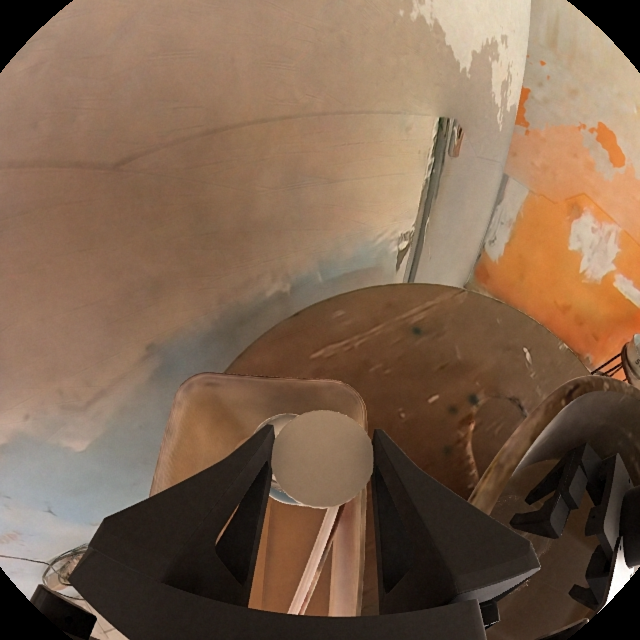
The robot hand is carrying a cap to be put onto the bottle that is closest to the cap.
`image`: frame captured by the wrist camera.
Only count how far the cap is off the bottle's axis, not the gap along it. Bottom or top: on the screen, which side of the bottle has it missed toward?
bottom
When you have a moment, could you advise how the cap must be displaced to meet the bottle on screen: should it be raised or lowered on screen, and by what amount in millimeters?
Raised, 7.0 mm
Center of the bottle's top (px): [286, 448]
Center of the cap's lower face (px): [322, 463]
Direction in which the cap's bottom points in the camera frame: [0.01, 0.65, 0.76]
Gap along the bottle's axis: 1.0 mm
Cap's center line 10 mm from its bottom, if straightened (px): [322, 458]
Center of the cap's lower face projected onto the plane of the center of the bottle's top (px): [322, 463]
